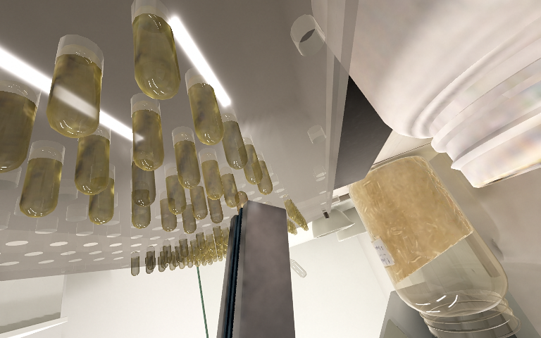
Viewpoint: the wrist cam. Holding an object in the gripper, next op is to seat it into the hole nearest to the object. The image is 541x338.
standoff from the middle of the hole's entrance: 4 mm
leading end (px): (239, 191)
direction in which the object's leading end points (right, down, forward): [-0.29, -0.83, 0.48]
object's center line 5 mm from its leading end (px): (242, 200)
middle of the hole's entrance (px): (239, 186)

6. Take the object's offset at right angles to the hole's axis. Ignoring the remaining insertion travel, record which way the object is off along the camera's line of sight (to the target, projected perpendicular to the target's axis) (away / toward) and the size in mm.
Toward, 4 mm

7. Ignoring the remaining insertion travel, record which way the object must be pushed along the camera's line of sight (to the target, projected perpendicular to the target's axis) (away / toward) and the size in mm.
Away, 4 mm
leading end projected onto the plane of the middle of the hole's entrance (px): (237, 183)
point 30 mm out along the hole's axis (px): (255, 244)
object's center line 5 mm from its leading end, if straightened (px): (242, 201)

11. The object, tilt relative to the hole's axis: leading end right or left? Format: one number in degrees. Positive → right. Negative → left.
1
